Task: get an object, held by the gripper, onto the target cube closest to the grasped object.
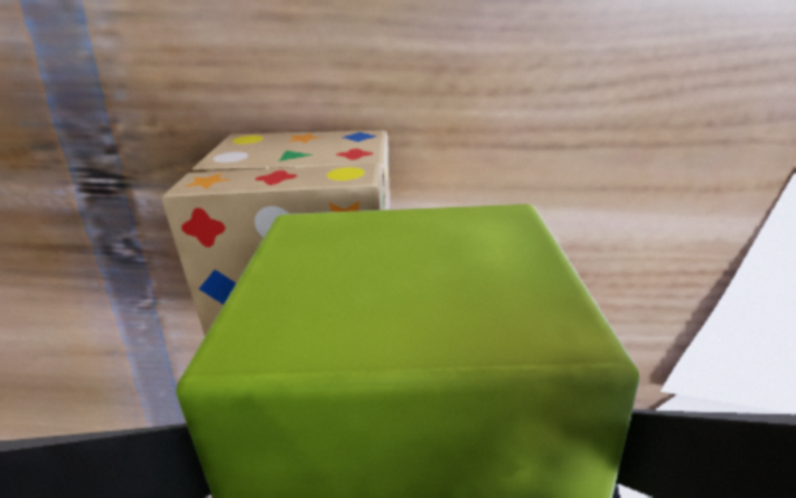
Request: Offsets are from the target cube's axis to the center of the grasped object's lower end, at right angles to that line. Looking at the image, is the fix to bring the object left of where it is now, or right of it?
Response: The fix is to bring it left.
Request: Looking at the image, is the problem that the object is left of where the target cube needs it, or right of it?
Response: It's right of it.
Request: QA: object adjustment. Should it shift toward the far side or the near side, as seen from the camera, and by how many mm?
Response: Far side, 7.1 mm
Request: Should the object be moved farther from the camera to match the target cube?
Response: Yes
